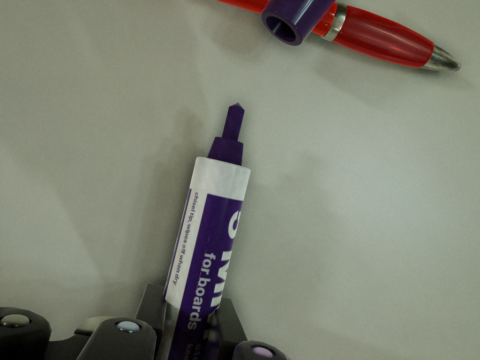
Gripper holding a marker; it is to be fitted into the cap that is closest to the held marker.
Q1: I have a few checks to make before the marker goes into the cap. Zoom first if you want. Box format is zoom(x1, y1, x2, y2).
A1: zoom(140, 0, 370, 230)
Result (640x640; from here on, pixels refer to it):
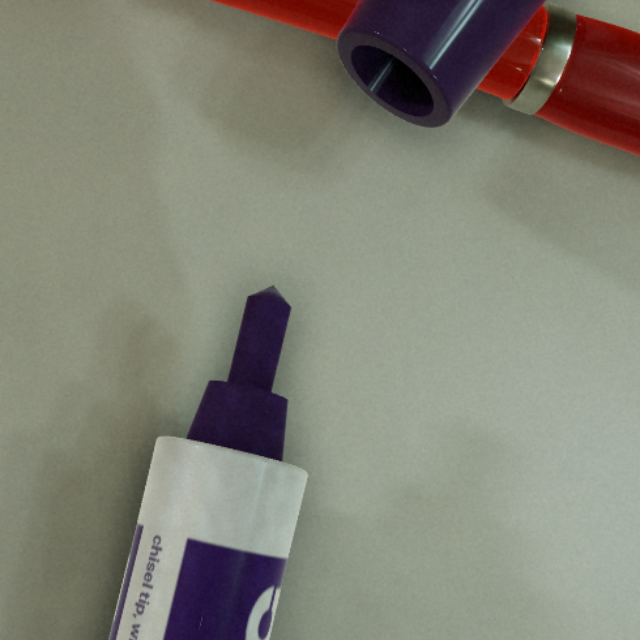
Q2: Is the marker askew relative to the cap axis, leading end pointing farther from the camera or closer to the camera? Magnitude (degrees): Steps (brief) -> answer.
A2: If it were straight, the marker would be seen about 80° from end-on
It's seen about 77° from end-on
Its back end leans 80 - 77 = 3° closer to the camera, so its leading end points farther from the camera
Final answer: Farther, 3 degrees
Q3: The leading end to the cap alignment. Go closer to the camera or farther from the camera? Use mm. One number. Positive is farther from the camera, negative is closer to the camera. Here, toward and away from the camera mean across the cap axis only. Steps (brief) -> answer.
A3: Leading end at [273, 285], cap at [392, 82]
Gap along the axis ≈ 27.0 mm
Pushed straight in, it lands at [413, 83]
Its miss has a component of 12.2 px closer to the camera
Scale that way ≈ 3.9 px/mm
Offset = 12.2 / 3.9 = 3.1 mm
Final answer: 3.1
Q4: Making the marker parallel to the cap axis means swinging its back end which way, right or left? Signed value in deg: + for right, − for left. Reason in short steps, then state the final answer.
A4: Leading end at [273, 285]
30 mm back along its center line: [210, 550]
If it were straight, that would be at [118, 509]
The difference has a component of 98.1 px right
At about 9.14 px/mm, that's 98.1 / 9.14 = 10.7 mm
Its back end leans asin(10.7 / 30) = 21° that way, so its leading end points left
Final answer: -21
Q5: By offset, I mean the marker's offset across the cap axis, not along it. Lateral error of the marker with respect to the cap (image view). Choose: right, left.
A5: Right
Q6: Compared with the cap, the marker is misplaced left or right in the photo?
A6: Right
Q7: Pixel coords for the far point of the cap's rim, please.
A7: [380, 99]
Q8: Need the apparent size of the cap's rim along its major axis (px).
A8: 101 px
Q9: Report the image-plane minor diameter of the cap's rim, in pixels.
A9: 43 px
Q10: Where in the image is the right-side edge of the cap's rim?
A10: [431, 113]
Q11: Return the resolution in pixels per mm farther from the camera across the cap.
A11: 3.8
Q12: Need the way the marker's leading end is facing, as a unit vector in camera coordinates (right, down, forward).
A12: [0.23, -0.97, 0.01]
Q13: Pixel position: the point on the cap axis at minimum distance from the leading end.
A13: [256, 278]
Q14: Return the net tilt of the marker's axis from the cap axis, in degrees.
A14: 21 degrees
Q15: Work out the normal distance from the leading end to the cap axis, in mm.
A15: 3.7 mm
